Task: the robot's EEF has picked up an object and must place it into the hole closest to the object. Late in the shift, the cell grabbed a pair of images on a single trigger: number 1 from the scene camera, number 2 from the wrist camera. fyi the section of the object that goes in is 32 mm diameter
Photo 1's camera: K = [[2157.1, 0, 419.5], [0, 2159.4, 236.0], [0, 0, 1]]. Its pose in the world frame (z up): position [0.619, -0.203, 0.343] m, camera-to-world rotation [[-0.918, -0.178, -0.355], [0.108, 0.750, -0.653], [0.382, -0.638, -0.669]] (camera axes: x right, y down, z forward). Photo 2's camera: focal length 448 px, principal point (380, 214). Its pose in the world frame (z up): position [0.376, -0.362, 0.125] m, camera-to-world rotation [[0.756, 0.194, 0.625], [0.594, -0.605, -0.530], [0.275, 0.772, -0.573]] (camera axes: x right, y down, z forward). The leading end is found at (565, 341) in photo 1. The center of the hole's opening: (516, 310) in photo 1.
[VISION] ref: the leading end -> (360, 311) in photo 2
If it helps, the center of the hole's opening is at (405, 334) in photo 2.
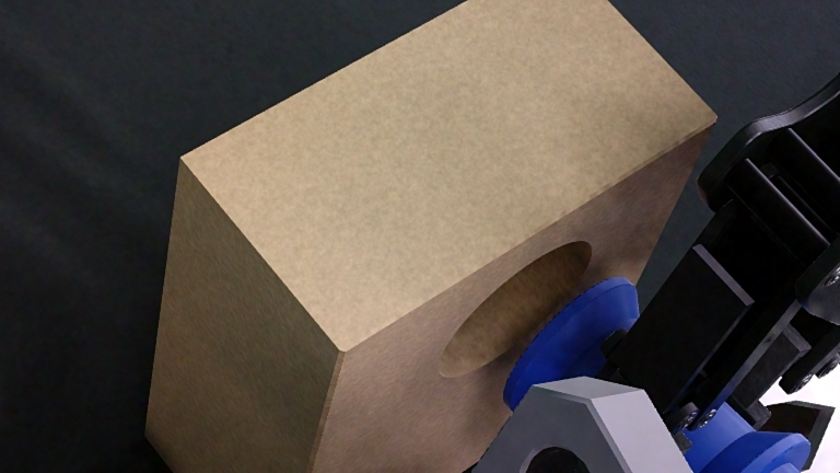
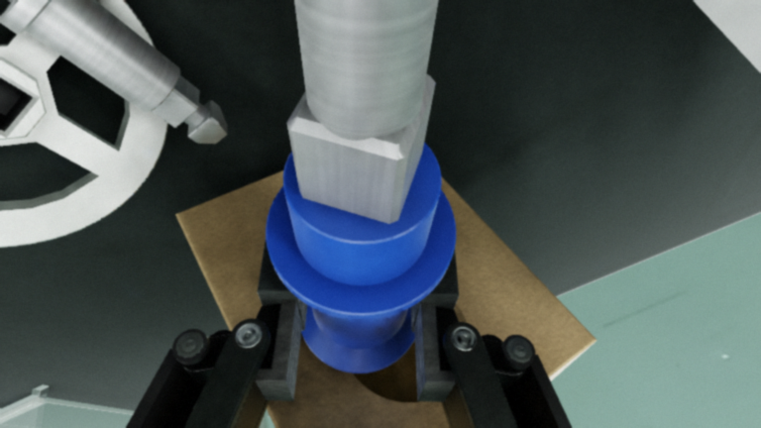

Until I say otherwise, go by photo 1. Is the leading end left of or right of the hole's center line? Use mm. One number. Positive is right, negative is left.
3.0
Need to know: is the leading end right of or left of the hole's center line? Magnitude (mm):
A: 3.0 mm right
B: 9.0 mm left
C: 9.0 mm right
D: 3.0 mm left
A
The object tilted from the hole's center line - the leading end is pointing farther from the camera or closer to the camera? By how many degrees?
Farther, 2°
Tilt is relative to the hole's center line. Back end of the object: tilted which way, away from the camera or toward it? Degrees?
Toward the camera, 2°
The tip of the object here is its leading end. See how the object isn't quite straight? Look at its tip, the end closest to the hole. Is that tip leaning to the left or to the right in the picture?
Left
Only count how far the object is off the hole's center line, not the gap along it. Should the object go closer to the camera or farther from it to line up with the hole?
Closer
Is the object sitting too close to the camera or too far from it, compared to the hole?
Too far
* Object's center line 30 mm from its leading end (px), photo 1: (682, 453)
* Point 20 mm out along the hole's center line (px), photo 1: (587, 392)
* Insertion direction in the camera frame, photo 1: [-0.62, -0.71, 0.33]
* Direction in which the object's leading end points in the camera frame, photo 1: [-0.67, -0.65, 0.37]
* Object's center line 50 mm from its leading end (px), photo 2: (362, 208)
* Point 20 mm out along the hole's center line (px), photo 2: (413, 301)
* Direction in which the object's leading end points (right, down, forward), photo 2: [-0.05, 0.53, 0.85]
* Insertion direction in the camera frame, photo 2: [-0.05, 0.61, 0.79]
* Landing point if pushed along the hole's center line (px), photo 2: (359, 322)
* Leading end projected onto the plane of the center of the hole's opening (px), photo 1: (541, 313)
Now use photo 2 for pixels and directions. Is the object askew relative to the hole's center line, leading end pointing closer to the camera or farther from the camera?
Farther
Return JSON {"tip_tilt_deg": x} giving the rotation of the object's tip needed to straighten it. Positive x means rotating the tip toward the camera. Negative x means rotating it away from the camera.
{"tip_tilt_deg": 5}
